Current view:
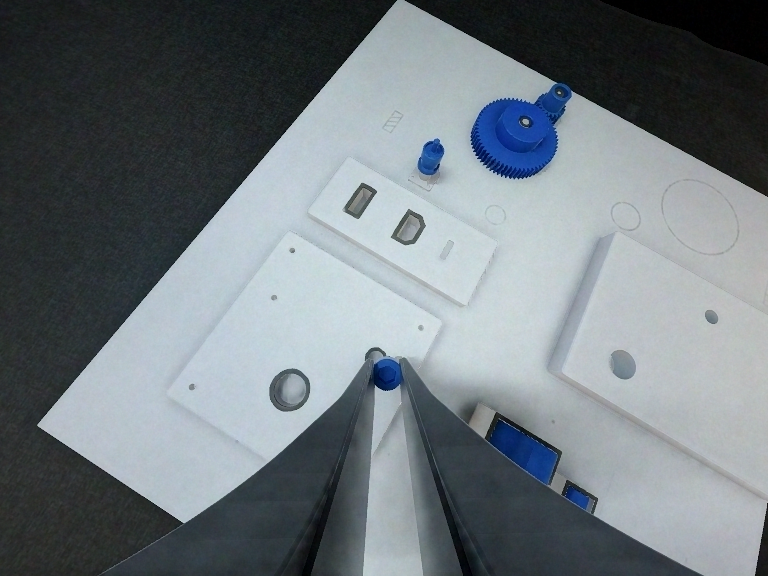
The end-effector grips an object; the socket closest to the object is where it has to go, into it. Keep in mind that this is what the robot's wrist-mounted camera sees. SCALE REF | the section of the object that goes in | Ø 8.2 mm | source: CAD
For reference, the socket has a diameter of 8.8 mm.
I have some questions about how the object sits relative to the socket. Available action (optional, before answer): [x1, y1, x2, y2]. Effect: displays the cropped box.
[350, 320, 450, 420]
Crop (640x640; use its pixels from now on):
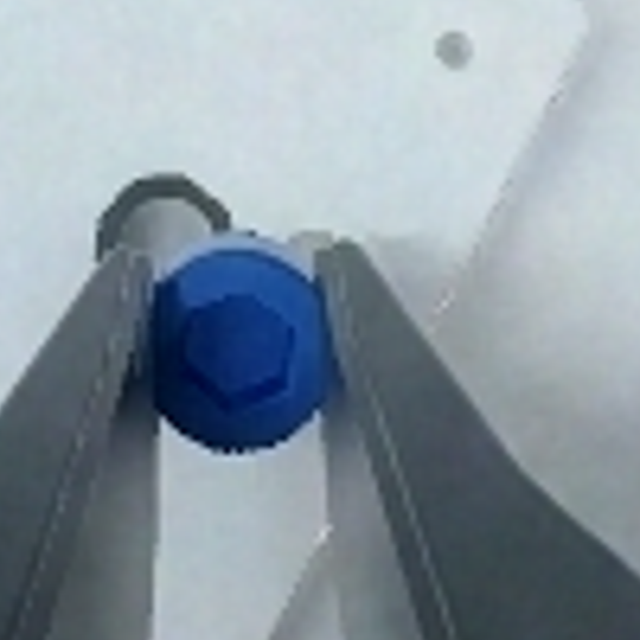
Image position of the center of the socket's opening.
(166, 248)
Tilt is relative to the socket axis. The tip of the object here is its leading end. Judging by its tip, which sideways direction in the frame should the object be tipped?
Left
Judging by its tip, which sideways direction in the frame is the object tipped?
Right
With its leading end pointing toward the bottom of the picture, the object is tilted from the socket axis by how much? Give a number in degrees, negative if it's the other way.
-4.7
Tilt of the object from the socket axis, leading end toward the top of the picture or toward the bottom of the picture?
up
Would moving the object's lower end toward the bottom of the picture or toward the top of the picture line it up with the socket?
up
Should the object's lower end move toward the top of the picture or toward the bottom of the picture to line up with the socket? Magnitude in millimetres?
2 mm up
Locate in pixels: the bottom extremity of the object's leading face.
(238, 332)
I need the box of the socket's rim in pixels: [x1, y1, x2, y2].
[116, 197, 215, 300]
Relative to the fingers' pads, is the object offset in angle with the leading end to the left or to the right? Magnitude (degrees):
0.0 degrees
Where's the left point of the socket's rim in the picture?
(116, 249)
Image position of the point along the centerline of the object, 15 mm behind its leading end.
(237, 313)
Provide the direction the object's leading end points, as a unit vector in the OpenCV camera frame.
[0.02, 0.13, 0.99]
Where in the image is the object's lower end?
(238, 279)
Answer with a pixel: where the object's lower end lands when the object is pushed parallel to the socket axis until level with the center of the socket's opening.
(224, 268)
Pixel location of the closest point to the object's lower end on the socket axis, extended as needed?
(173, 258)
